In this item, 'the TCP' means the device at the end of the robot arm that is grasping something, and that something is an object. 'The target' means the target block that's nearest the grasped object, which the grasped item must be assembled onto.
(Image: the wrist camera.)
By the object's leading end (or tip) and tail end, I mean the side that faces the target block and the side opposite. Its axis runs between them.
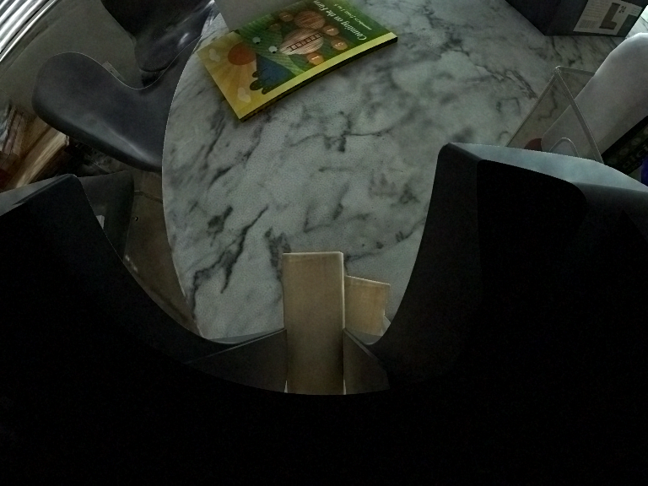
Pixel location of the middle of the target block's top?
(351, 351)
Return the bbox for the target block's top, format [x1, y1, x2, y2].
[310, 274, 391, 423]
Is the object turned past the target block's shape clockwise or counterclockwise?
counterclockwise
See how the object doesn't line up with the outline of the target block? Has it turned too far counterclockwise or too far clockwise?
counterclockwise
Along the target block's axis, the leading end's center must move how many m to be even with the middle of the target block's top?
Unclear from nearly end-on: probably 0.0060 to 0.0220 m. A look from the side would help.
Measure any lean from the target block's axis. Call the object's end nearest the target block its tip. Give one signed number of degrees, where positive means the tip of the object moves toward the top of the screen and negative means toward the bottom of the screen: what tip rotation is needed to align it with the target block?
-10.0
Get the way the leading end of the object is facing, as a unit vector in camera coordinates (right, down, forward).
[0.13, 0.07, 0.99]
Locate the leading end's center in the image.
(318, 336)
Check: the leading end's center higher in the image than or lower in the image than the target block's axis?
Higher
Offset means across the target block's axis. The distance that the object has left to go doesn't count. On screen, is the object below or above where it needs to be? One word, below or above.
above
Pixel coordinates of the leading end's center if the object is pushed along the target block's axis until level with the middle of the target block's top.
(324, 334)
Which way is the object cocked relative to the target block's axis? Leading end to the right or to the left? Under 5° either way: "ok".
ok
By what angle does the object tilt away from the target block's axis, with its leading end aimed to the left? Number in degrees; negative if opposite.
0.4
